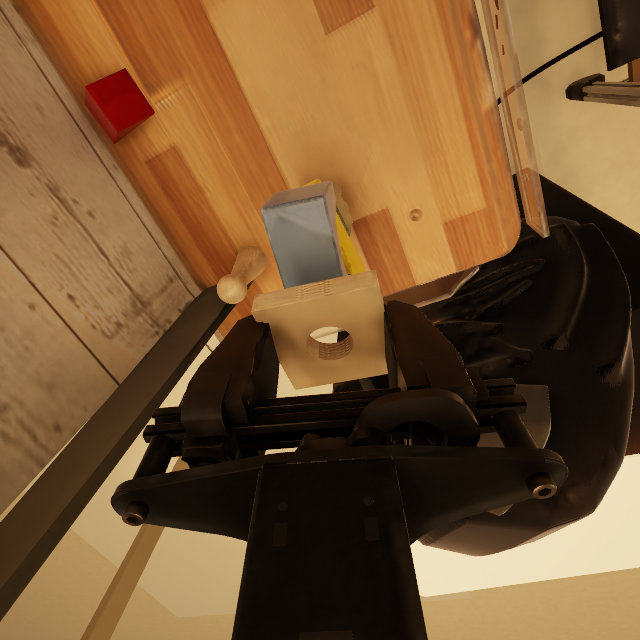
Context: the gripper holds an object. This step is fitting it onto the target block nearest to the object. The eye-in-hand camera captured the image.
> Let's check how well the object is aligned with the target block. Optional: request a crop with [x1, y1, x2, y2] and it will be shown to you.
[150, 120, 490, 460]
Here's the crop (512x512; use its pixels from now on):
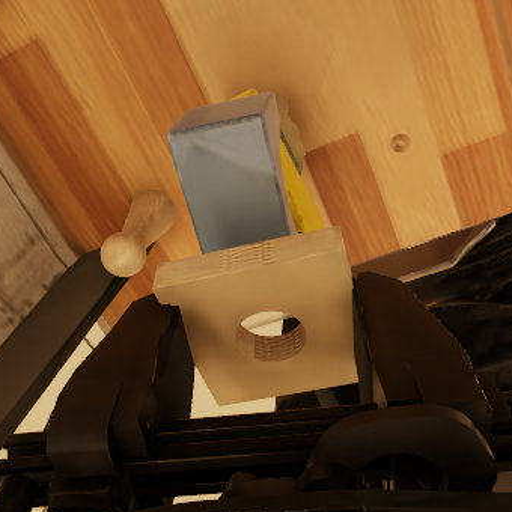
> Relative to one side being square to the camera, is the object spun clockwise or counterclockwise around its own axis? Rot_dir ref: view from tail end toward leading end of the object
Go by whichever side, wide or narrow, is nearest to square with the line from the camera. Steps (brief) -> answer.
Across its leading end, its midline runs from (191, 329) to (356, 291)
Square to the camera, that would run from (186, 313) to (357, 308)
So it's rolled about 15° counterclockwise
So: Counterclockwise
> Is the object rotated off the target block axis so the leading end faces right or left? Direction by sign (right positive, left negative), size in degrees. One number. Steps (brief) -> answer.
Leading end at (271, 311)
10 mm back along its center line: (272, 339)
If it were straight, that would be at (267, 333)
The difference has a component of 6.9 px right
At about 4.24 px/mm, that's 6.9 / 4.24 = 1.6 mm
Its tail end leans asin(1.6 / 10) = 9° that way, so its leading end points left
So: -9
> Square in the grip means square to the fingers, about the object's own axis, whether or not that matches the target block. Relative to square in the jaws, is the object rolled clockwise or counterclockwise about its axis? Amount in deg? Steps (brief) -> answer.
Across its leading end, its midline runs from (191, 329) to (356, 291)
Square in the fingers, that would run from (187, 318) to (358, 303)
So it's rolled about 10° counterclockwise
So: Counterclockwise, 10°
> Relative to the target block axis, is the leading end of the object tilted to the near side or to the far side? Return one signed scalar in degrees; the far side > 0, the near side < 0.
-8
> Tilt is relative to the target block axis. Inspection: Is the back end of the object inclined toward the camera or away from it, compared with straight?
The back end is inclined 8° away from the camera.
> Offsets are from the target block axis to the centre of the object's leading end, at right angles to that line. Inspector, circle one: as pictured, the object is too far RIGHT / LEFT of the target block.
Right
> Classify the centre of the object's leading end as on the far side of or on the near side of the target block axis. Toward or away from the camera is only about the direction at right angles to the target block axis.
Far side
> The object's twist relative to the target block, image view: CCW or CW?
CCW
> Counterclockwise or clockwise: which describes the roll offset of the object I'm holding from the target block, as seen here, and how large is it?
Counterclockwise, 3°.
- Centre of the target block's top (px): (238, 221)
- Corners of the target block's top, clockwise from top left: (162, 133), (263, 112), (305, 299), (217, 311)
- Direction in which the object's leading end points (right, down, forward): [0.00, -0.66, 0.75]
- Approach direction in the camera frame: [0.13, -0.52, 0.84]
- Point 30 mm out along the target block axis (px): (220, 268)
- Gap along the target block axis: 39.3 mm
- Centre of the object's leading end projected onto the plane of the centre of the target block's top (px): (285, 242)
